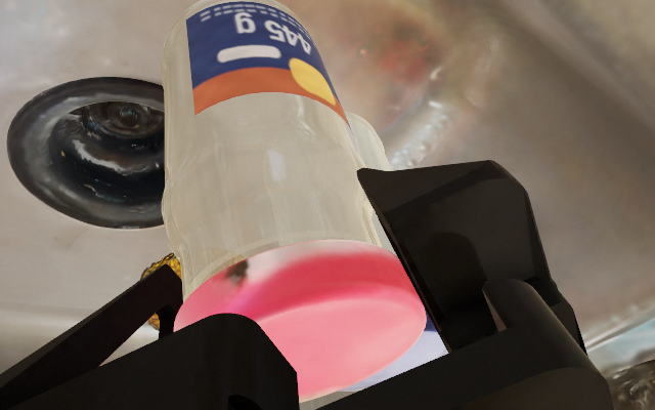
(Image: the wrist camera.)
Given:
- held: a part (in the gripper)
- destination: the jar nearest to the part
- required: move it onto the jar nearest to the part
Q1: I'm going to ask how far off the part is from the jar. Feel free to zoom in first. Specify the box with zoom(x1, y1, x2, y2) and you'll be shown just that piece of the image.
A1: zoom(160, 40, 530, 410)
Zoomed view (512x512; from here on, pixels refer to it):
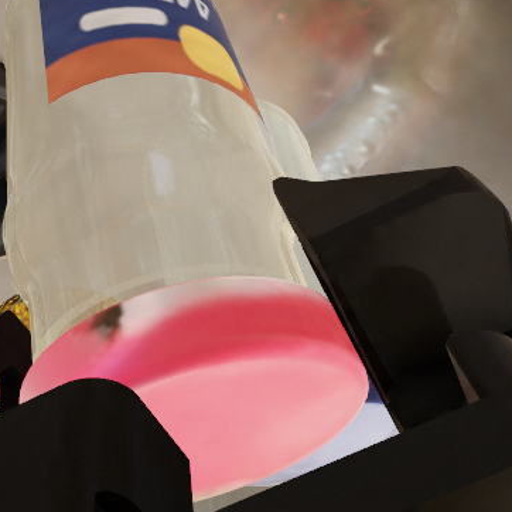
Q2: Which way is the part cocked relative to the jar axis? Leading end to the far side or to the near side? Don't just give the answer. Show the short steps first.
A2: If it were straight, the part would be seen about 64° from end-on
It's seen about 61° from end-on
Its tail end leans 64 - 61 = 3° to the near side, so its leading end points to the far side
Answer: far side
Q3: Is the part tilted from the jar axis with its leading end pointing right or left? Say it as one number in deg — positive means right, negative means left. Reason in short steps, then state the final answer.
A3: Leading end at (187, 374)
10 mm back along its center line: (197, 415)
If it were straight, that would be at (196, 416)
The difference has a component of 0.8 px right
At about 4.76 px/mm, that's 0.8 / 4.76 = 0.2 mm
Its tail end leans asin(0.2 / 10) = 1° that way, so its leading end points left
Answer: -1
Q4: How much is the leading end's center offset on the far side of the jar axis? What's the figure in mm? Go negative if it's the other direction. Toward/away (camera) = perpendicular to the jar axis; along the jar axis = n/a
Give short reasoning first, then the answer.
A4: Leading end at (187, 374), jar at (180, 350)
Gap along the axis ≈ 6.1 mm
Pushed straight on, it lands at (182, 350)
Its miss has a component of 0.1 px to the near side
Scale that way ≈ 2.14 px/mm
Offset = 0.1 / 2.14 = 0.0 mm
Answer: 0.0
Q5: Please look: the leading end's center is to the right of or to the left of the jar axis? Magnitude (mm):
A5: right, 0.3 mm
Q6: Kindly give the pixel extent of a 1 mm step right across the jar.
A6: 4.4
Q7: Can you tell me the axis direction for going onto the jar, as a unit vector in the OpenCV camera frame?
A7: [-0.24, -0.75, 0.62]
